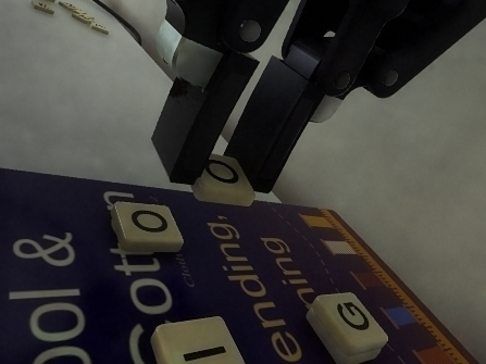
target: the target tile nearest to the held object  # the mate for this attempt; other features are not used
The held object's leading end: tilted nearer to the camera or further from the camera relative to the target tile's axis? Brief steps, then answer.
If it were straight, the held object would be seen about 65° from end-on
It's seen about 59° from end-on
Its top leans 65 - 59 = 6° nearer to the camera, so its leading end points further from the camera
=> further
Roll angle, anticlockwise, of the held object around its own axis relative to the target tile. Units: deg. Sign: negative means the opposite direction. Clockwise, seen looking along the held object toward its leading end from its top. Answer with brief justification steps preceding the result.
Across its leading end, its midline runs from (186, 177) to (240, 186)
Matched to the target tile, that would run from (186, 178) to (240, 185)
So it's rolled about 1° clockwise
=> -1
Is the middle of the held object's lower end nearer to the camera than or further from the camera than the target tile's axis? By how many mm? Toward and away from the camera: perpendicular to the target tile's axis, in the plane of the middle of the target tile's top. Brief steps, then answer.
Leading end at (215, 182), target tile at (149, 220)
Gap along the axis ≈ 22.7 mm
Pushed straight on, it lands at (185, 240)
Its miss has a component of 3.6 px nearer to the camera
Scale that way ≈ 1.86 px/mm
Offset = 3.6 / 1.86 = 1.9 mm
=> nearer, 1.9 mm
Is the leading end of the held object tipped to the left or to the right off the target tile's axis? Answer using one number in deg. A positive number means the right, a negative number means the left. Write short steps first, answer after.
Leading end at (215, 182)
10 mm back along its center line: (230, 156)
If it were straight, that would be at (229, 154)
The difference has a component of 1.9 px to the right
At about 3.38 px/mm, that's 1.9 / 3.38 = 0.6 mm
Its top leans asin(0.6 / 10) = 3° that way, so its leading end points to the left
=> -3
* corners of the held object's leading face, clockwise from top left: (178, 157), (230, 167), (252, 207), (195, 200)
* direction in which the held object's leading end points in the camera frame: [-0.51, 0.79, 0.35]
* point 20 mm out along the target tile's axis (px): (174, 169)
